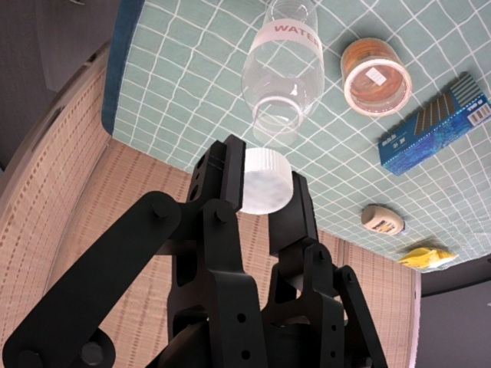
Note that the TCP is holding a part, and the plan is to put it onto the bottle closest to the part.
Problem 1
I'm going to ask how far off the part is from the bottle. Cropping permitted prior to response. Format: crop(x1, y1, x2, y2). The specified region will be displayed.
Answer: crop(190, 60, 350, 220)
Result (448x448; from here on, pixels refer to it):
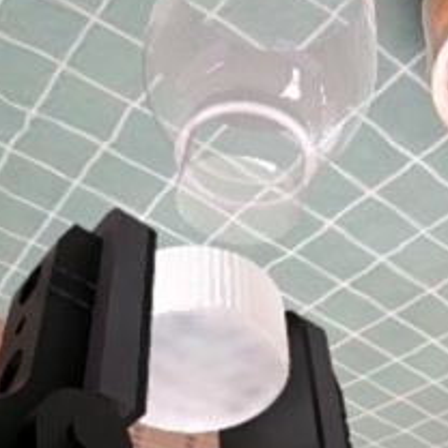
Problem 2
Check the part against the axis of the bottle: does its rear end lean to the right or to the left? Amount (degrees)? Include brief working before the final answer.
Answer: Leading end at (191, 315)
10 mm back along its center line: (191, 360)
If it were straight, that would be at (181, 366)
The difference has a component of 9.3 px to the right
At about 6.37 px/mm, that's 9.3 / 6.37 = 1.5 mm
Its rear end leans asin(1.5 / 10) = 9° that way, so its leading end points to the left
Answer: Right, 9°
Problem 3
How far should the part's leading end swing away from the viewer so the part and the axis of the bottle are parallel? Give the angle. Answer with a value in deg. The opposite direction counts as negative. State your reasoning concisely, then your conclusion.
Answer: If it were straight, the part would be seen about 55° from end-on
It's seen about 45° from end-on
Its rear end leans 55 - 45 = 10° toward the viewer, so its leading end points away from the viewer
Answer: -10
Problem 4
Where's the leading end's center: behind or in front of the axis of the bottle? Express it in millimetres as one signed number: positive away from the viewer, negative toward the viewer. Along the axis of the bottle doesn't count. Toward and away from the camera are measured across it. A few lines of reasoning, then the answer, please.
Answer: Leading end at (191, 315), bottle at (238, 202)
Gap along the axis ≈ 34.7 mm
Pushed straight on, it lands at (218, 173)
Its miss has a component of 25.4 px toward the viewer
Scale that way ≈ 3.54 px/mm
Offset = 25.4 / 3.54 = 7.2 mm
Answer: -7.2
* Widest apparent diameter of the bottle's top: 128 px
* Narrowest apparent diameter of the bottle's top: 89 px
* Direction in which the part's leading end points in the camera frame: [0.03, -0.74, 0.68]
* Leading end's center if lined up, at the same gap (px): (215, 343)
